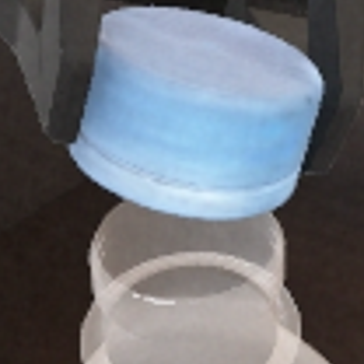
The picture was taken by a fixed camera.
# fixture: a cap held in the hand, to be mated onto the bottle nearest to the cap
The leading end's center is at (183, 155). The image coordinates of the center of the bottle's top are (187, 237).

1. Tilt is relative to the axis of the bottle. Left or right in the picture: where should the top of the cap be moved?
Left
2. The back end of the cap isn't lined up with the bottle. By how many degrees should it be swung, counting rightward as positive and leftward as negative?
-15°
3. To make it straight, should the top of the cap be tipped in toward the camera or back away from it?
It should be tipped 5 degrees in toward the camera.
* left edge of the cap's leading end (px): (66, 134)
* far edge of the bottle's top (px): (185, 181)
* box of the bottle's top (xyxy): [90, 181, 284, 306]
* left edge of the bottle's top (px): (88, 244)
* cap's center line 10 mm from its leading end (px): (200, 87)
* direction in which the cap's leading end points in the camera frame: [-0.26, 0.91, 0.31]
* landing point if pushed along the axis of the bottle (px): (186, 235)
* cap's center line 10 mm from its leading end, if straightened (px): (180, 88)
